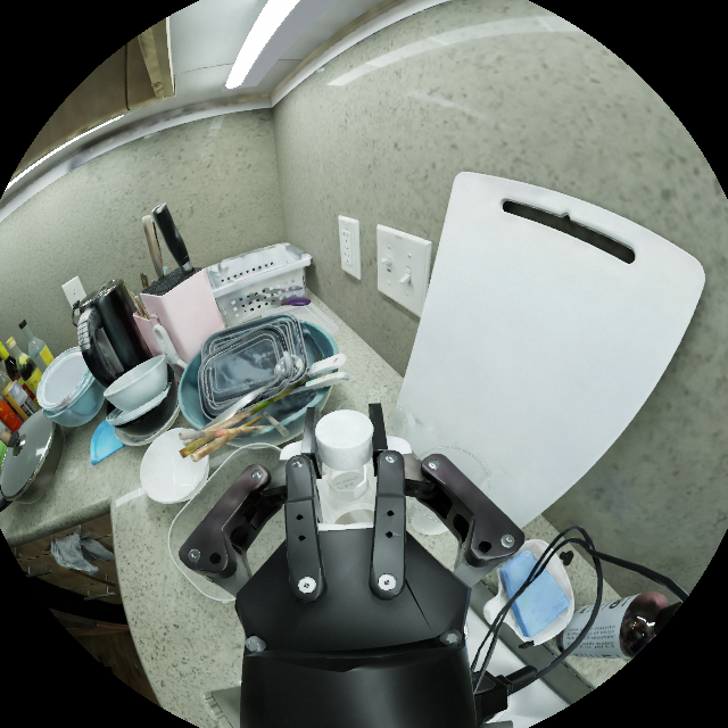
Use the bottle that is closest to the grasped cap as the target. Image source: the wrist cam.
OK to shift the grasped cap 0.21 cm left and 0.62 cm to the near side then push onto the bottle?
Not yet. Swing the grasped cap's top 2° left and 12° to the near side, pivoting on its lower end. Then make that move, and push it straight on.
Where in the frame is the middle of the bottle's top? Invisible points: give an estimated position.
[346, 473]
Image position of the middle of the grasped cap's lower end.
[346, 449]
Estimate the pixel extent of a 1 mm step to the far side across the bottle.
1.5
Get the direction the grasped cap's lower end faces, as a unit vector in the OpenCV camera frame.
[0.03, 0.87, 0.50]
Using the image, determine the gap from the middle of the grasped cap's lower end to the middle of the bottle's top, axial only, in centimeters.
1.72
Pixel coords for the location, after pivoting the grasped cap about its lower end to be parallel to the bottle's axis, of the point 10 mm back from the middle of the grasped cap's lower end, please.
[344, 440]
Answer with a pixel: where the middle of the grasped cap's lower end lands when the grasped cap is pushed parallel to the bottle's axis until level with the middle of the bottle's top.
[348, 463]
